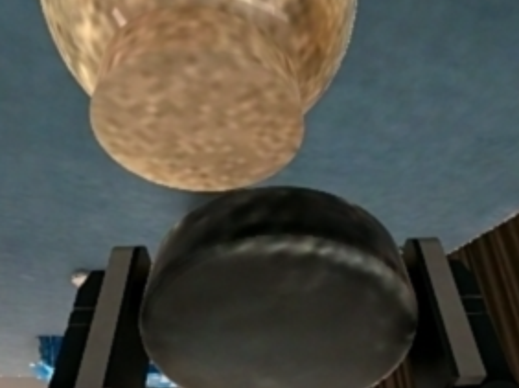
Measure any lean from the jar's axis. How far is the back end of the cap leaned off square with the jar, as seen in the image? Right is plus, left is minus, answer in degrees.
-2°
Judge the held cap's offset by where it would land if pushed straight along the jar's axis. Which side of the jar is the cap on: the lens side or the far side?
the far side
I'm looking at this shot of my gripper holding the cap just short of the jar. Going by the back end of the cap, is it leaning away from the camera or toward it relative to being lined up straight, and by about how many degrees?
Toward the camera, 24°
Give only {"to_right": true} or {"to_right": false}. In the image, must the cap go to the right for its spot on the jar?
{"to_right": false}
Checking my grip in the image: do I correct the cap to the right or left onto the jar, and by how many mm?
Left, 19.4 mm
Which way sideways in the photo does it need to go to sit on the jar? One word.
left
